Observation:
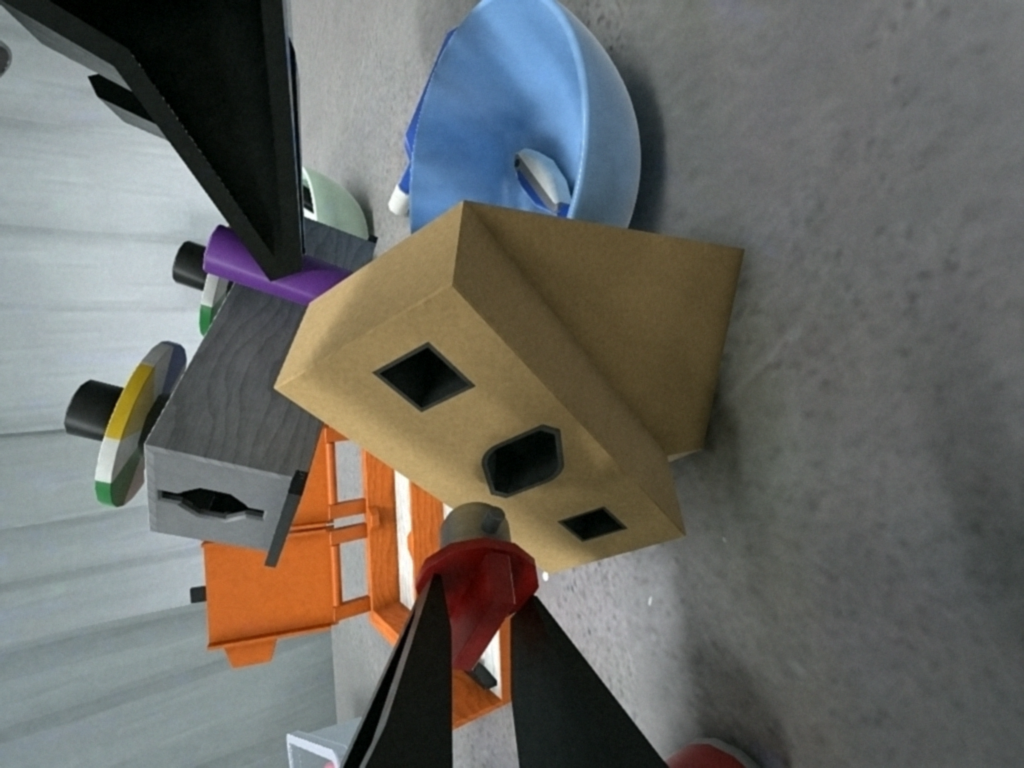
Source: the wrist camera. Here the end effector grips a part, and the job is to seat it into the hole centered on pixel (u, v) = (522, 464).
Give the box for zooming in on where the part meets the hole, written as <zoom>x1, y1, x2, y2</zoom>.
<zoom>310, 360, 670, 720</zoom>
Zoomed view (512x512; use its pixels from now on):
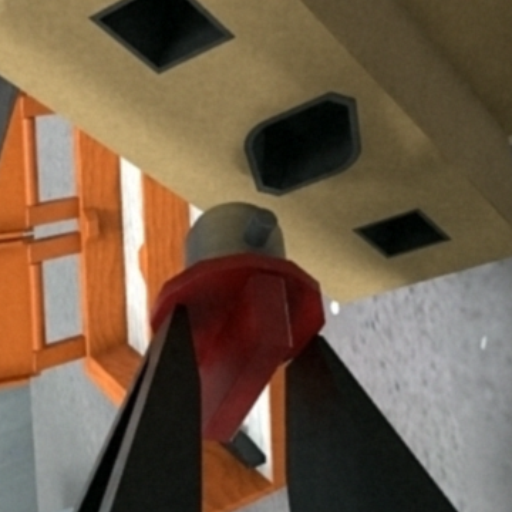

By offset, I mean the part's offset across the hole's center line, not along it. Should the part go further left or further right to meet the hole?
right

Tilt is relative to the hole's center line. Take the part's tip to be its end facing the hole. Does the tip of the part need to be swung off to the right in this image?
Yes.

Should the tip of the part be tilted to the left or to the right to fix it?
The tip should be tilted to the right.

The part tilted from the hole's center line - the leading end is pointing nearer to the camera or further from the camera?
further

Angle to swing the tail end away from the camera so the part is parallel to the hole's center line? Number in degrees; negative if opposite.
14

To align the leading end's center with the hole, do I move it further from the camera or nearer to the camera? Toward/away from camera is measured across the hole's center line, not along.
nearer

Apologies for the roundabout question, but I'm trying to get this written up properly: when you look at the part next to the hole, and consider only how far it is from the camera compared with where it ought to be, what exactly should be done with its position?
Move it closer to the camera
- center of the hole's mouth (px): (302, 148)
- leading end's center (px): (233, 230)
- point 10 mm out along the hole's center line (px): (303, 197)
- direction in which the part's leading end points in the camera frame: [-0.11, -0.55, 0.83]
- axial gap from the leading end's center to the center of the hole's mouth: 12.5 mm
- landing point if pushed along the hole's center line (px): (236, 168)
